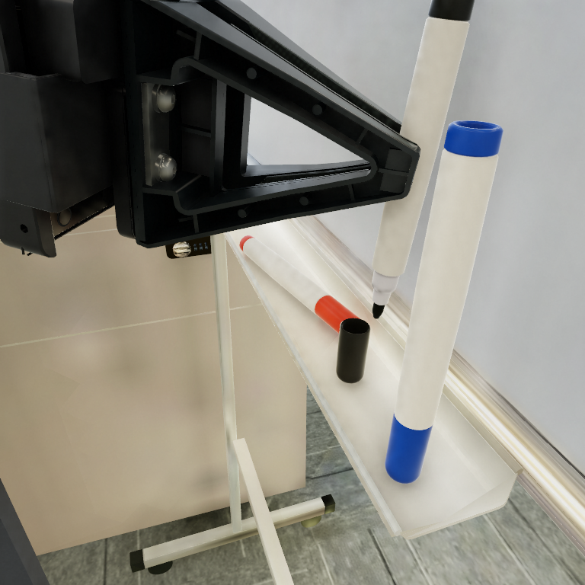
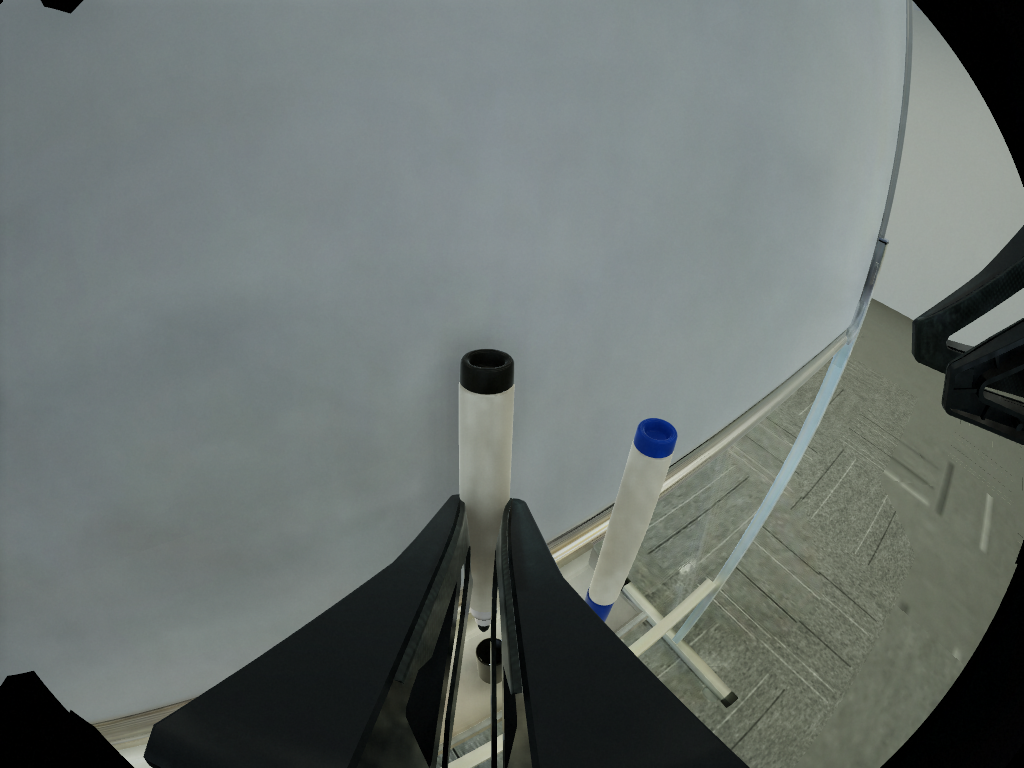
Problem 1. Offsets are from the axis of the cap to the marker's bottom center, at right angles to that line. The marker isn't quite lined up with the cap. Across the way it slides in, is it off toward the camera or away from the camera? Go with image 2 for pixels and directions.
away
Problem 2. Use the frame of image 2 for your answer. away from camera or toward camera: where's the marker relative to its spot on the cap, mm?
away from camera, 7 mm
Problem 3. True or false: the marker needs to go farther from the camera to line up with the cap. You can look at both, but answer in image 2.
False
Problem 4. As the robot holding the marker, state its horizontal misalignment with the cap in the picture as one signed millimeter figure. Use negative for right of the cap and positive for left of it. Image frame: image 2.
+3 mm
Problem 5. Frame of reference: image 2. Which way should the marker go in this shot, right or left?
It should go right.
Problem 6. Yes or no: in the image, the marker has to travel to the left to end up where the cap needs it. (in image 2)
No
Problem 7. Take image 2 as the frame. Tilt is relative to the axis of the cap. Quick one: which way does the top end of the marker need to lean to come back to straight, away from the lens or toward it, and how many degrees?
Toward the lens, 6°
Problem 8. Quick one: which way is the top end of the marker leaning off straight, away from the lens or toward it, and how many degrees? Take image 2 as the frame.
Away from the lens, 6°
